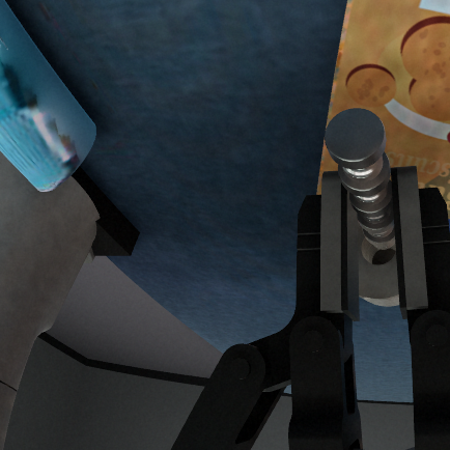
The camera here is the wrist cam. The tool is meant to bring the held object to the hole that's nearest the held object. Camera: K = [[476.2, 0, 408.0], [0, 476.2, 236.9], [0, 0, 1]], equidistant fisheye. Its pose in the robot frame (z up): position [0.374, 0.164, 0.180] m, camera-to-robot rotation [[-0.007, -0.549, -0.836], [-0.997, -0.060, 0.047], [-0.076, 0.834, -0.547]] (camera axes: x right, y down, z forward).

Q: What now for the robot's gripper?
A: Tilt the held object's tail end 3.1° toward the bottom of the picture, pivoting on its leading end. Move the held object 3 mm to the left and 1 mm toward the bottom of the picture. Then push it straight in.
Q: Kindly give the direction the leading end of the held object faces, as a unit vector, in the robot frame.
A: [-0.95, 0.01, -0.32]
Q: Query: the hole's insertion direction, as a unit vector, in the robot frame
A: [-0.93, 0.00, -0.37]
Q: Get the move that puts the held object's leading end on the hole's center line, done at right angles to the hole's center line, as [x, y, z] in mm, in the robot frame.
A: [-0.4, 3.2, 1.1]
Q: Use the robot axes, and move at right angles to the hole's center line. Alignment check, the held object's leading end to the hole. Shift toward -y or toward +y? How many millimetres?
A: +y, 3 mm
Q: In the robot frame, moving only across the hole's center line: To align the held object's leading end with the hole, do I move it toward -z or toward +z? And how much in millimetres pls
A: +z, 1 mm
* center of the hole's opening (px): (378, 247)
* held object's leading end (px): (383, 238)
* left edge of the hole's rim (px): (361, 247)
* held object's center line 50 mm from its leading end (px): (369, 189)
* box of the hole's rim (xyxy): [361, 230, 396, 264]
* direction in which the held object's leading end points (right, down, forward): [0.02, 0.25, 0.97]
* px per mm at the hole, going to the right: 2.6
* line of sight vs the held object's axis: 15.0°
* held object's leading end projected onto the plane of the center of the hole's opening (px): (387, 245)
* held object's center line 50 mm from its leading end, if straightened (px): (367, 199)
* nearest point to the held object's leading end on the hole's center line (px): (374, 240)
